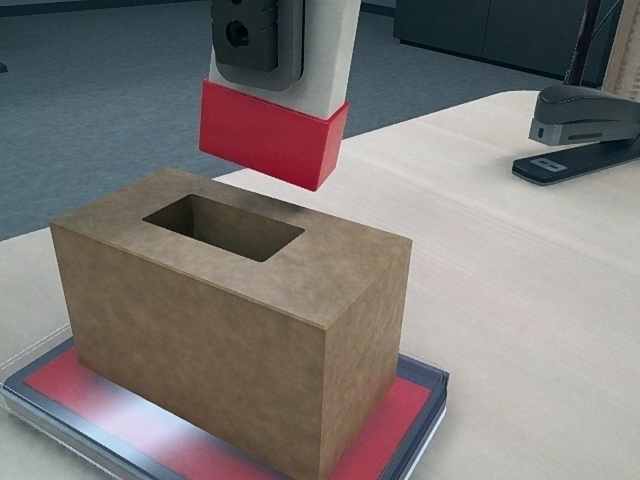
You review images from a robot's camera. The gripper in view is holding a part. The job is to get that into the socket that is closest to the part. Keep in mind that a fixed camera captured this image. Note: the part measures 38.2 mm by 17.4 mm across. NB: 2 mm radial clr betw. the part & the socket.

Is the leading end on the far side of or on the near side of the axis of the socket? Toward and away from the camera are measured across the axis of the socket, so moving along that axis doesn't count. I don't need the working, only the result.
Far side
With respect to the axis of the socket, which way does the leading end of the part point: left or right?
Left
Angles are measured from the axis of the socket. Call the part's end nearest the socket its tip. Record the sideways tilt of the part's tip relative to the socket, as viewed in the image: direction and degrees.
Left, 7°
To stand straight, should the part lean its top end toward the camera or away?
away
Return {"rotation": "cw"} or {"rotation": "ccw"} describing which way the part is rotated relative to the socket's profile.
{"rotation": "ccw"}
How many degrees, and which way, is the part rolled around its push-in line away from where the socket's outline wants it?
10° counterclockwise.
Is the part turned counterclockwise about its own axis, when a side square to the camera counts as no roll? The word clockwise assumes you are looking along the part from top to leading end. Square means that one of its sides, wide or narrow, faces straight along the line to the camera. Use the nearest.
No
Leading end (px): [267, 159]
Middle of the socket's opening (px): [223, 224]
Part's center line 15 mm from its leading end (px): [274, 113]
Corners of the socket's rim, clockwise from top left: [140, 219], [191, 193], [307, 229], [262, 263]
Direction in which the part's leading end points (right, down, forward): [-0.17, 0.79, 0.59]
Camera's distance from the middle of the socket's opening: 17.1 cm
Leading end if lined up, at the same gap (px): [221, 185]
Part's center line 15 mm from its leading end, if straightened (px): [267, 110]
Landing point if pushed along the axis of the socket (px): [268, 195]
